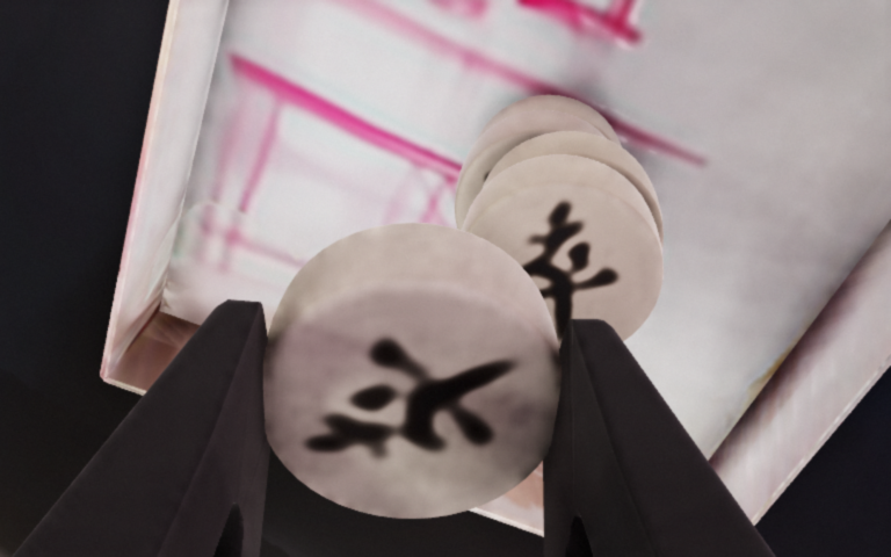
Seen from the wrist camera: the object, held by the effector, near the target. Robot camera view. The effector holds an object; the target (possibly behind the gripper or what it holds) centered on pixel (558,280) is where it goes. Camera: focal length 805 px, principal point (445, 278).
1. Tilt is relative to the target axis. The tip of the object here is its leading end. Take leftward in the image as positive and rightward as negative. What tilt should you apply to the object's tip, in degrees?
-7.0°
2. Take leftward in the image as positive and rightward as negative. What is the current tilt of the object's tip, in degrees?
7.0°
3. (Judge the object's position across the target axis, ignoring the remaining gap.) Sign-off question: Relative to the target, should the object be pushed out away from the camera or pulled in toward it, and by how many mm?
Out away from the camera, 6.9 mm
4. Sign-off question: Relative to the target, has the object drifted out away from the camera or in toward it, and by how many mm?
In toward the camera, 6.9 mm
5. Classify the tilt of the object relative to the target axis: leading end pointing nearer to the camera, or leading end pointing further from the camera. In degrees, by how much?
0.5 degrees nearer
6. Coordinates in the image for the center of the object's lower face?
(413, 341)
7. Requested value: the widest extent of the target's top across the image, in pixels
210
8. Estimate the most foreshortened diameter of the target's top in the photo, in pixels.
179
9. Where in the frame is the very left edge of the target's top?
(454, 270)
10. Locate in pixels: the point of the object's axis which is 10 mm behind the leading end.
(411, 409)
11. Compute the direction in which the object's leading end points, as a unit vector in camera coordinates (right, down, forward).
[-0.02, -0.51, 0.86]
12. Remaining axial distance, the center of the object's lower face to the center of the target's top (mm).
26.5 mm
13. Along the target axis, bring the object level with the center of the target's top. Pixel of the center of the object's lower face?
(442, 221)
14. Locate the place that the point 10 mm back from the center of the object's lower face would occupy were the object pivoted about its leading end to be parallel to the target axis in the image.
(397, 408)
